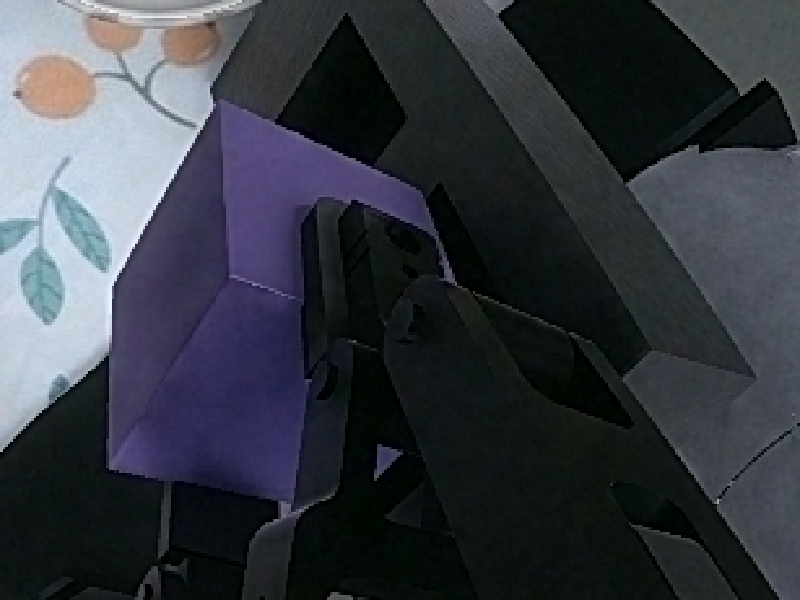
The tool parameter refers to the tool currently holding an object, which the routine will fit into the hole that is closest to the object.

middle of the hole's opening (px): (406, 355)
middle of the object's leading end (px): (387, 350)
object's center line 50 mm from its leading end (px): (160, 281)
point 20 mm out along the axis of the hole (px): (328, 338)
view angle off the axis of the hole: 51°
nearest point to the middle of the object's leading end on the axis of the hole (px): (387, 351)
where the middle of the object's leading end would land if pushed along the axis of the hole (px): (406, 354)
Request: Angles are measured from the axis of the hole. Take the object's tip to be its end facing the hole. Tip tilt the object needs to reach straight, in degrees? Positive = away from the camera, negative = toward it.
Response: +7°
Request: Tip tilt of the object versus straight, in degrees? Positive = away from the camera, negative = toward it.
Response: -7°
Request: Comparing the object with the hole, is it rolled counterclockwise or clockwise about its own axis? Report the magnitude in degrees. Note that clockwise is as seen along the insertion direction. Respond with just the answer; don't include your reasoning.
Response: clockwise, 1°
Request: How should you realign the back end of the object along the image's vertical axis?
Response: Tilt it down
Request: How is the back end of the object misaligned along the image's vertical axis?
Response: Tilted up
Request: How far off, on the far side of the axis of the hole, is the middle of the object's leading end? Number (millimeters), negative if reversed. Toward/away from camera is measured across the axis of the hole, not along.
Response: 0
